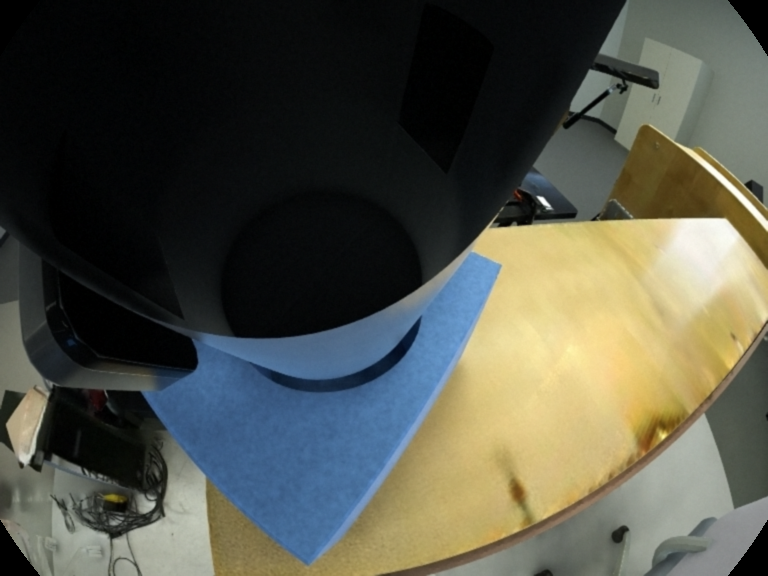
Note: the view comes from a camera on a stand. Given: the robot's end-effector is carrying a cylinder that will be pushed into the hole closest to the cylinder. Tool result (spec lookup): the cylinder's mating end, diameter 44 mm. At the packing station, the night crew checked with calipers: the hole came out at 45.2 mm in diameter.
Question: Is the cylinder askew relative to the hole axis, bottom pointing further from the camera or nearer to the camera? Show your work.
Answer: If it were straight, the cylinder would be seen about 44° from end-on
It's seen about 23° from end-on
Its upper end leans 44 - 23 = 21° nearer to the camera, so its bottom points further from the camera
Answer: further
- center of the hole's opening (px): (324, 302)
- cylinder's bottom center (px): (318, 275)
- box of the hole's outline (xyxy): [234, 239, 421, 392]
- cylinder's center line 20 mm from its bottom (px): (303, 225)
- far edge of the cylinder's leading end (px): (302, 194)
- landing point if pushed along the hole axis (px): (323, 302)
